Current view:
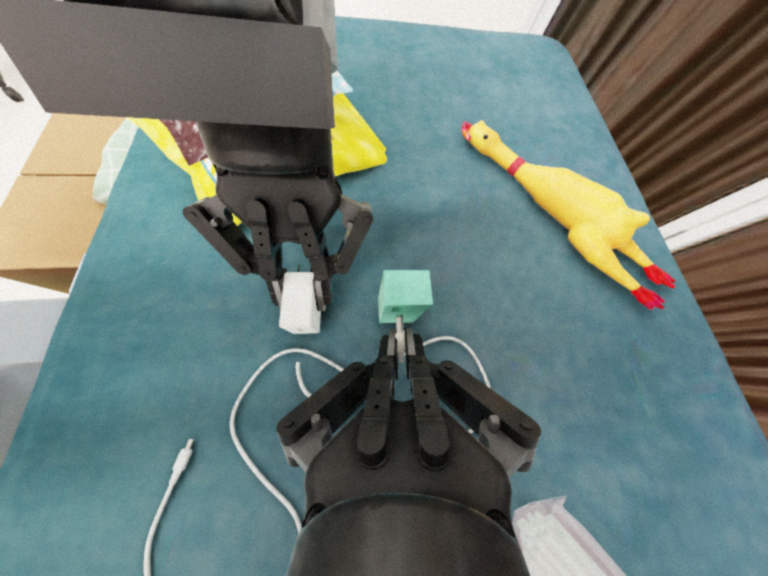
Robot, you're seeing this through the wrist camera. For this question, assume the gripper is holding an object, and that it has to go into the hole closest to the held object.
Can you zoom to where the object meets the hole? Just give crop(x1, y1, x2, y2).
crop(340, 280, 440, 380)
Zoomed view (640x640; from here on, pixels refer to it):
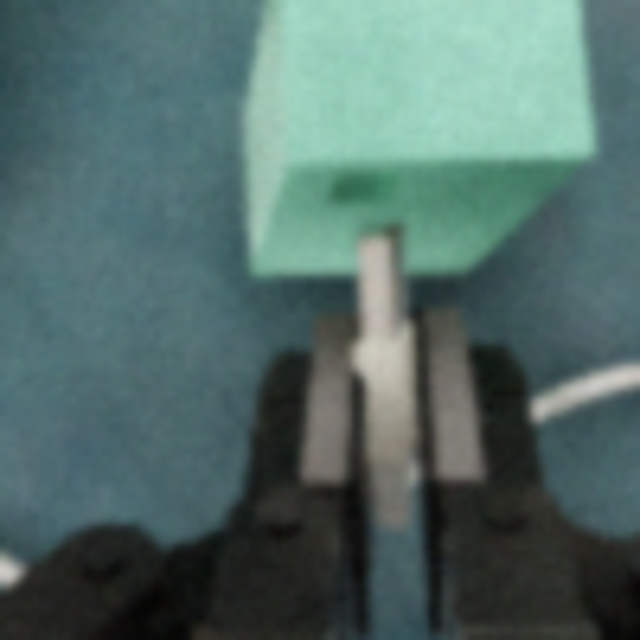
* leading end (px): [381, 232]
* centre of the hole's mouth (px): [365, 189]
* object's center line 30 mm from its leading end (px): [391, 469]
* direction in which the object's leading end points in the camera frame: [-0.04, -1.00, -0.03]
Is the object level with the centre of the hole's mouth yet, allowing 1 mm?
no
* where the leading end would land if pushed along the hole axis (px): [378, 184]
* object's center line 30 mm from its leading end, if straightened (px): [396, 481]
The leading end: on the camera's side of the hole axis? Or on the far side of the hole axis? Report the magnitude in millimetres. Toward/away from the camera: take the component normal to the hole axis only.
Can't tell exactly from this view: probably between 5.0 mm to the camera's side and 10.0 mm to the far side. A closer look or another angle would help.
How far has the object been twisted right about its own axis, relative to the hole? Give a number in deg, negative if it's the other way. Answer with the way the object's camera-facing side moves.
-17
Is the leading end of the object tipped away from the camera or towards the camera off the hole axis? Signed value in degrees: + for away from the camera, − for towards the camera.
-20
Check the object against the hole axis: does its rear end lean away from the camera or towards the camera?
away
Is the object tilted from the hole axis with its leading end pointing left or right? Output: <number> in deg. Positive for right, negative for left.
+1
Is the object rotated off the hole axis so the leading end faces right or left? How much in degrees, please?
right, 1°
